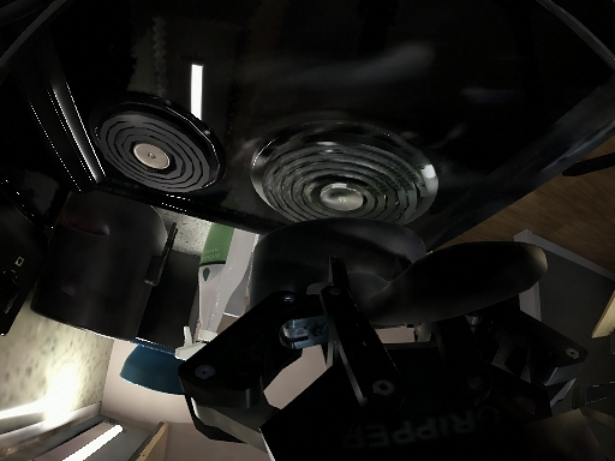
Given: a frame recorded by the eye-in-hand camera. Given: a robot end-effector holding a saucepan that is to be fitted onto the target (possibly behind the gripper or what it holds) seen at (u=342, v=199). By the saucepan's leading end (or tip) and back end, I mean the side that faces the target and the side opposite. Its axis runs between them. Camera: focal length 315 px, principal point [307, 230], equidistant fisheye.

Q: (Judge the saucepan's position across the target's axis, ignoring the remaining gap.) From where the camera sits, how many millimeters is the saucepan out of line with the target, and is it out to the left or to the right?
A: 3 mm, to the right
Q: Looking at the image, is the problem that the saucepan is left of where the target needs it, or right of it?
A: It's right of it.
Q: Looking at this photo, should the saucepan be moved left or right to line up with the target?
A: It should be moved left.
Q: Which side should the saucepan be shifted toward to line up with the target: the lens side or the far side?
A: the lens side
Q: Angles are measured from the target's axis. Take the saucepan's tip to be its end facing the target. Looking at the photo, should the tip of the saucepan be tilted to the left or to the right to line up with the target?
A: To the right.
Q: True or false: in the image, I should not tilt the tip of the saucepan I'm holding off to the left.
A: True
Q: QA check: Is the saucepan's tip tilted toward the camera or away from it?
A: The tip is tilted 4° toward the camera.
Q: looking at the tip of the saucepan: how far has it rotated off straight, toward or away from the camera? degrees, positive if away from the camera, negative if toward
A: -4°
